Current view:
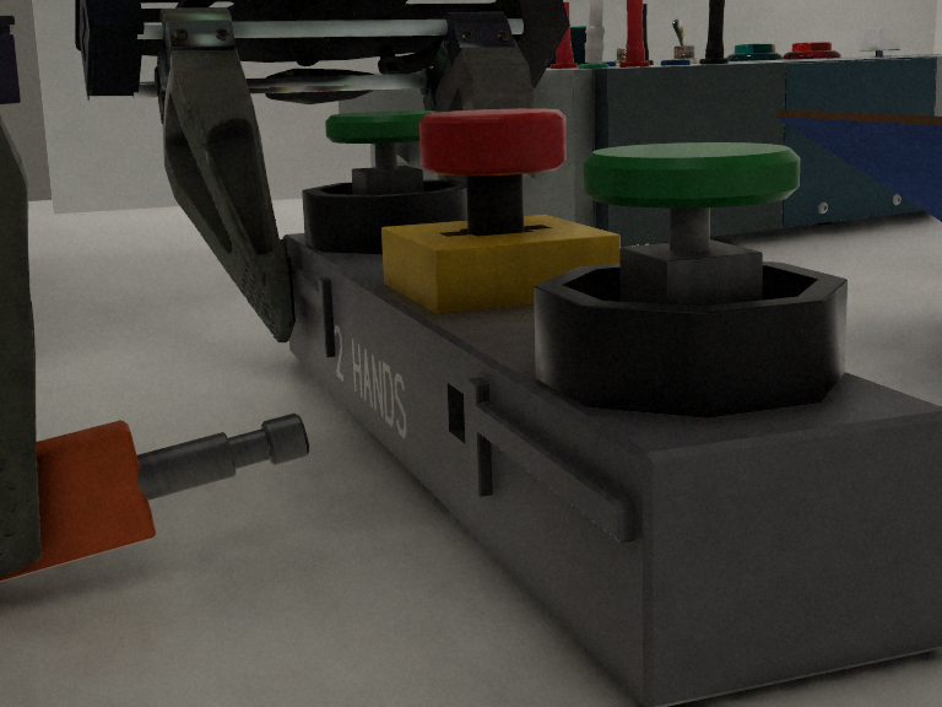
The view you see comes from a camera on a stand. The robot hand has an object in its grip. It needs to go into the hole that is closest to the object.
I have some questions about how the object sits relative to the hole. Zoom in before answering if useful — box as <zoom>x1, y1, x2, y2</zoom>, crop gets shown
<zoom>60, 240, 520, 700</zoom>
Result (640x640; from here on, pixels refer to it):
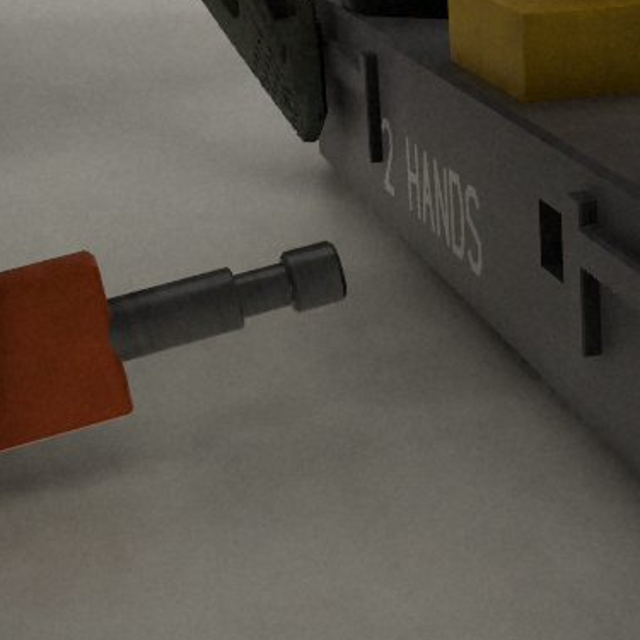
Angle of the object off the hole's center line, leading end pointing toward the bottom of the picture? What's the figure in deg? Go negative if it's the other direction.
-7.6
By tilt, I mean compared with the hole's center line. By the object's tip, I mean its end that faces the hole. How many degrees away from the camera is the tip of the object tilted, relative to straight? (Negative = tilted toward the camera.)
-2.0°
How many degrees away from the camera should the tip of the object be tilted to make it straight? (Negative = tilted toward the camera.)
2.0°
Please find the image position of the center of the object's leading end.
(338, 269)
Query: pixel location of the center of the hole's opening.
(551, 240)
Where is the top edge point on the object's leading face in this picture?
(330, 239)
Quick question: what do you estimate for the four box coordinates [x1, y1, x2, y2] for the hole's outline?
[538, 197, 564, 284]
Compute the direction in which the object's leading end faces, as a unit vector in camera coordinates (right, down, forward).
[0.93, -0.24, 0.28]
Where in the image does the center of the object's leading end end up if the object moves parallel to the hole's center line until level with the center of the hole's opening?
(552, 241)
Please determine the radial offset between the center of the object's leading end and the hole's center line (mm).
0
